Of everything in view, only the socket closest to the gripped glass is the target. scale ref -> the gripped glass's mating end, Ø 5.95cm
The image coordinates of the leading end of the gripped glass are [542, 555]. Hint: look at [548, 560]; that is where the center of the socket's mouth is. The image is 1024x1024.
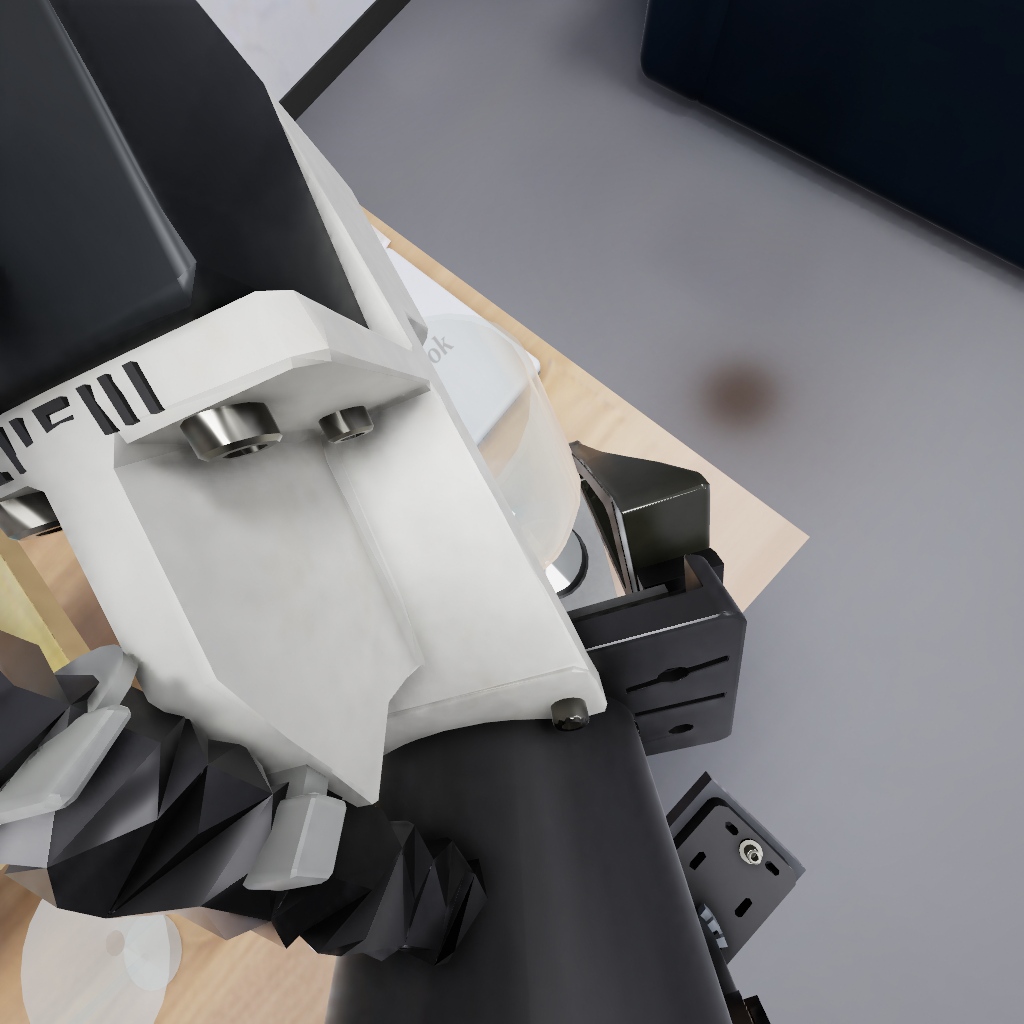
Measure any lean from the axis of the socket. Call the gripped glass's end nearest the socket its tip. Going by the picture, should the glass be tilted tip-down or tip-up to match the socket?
tip-up
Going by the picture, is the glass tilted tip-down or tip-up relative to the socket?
tip-down
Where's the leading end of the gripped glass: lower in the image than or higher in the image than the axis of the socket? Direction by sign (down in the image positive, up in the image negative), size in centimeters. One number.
-0.3
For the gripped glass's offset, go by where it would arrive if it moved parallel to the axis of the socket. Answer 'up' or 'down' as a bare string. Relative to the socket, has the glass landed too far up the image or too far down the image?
up
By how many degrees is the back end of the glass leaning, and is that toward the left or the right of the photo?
6.3°, toward the left.
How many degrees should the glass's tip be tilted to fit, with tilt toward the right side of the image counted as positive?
-6.3°
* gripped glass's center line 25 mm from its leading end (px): [537, 549]
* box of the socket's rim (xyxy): [509, 521, 588, 600]
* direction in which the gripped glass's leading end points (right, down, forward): [0.24, 0.30, 0.92]
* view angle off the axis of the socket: 2.2°
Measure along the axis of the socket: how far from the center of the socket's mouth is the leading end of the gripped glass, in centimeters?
Unclear when looking along the axis: about 0 to 1.1 cm. A look from the side would help.
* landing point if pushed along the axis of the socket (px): [543, 555]
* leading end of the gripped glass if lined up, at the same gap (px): [548, 560]
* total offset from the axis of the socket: 0.5 cm
